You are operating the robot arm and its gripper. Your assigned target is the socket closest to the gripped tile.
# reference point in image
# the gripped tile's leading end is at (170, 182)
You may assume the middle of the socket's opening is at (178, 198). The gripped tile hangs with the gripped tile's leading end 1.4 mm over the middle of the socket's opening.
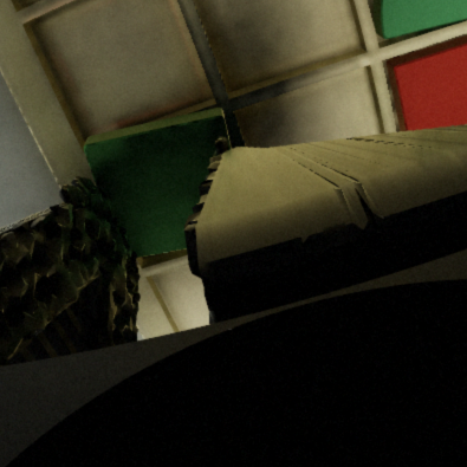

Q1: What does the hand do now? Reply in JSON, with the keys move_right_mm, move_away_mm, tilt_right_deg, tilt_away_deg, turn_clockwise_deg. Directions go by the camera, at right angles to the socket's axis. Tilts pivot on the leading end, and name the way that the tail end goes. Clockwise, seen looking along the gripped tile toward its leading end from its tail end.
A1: {"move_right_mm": 1.7, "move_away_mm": 4.4, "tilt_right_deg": 1, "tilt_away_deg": 0, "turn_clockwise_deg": -7}
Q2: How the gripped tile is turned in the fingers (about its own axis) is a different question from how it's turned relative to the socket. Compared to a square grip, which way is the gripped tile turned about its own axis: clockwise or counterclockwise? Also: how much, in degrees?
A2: 5° clockwise
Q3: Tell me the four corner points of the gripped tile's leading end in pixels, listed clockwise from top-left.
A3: (86, 136), (222, 106), (247, 225), (125, 247)
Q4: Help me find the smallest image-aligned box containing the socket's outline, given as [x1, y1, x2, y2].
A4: [86, 114, 263, 269]
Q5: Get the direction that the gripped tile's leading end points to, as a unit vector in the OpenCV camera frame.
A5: [0.05, -0.46, 0.88]
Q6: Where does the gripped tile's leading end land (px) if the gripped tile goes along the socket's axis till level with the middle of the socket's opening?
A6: (170, 178)
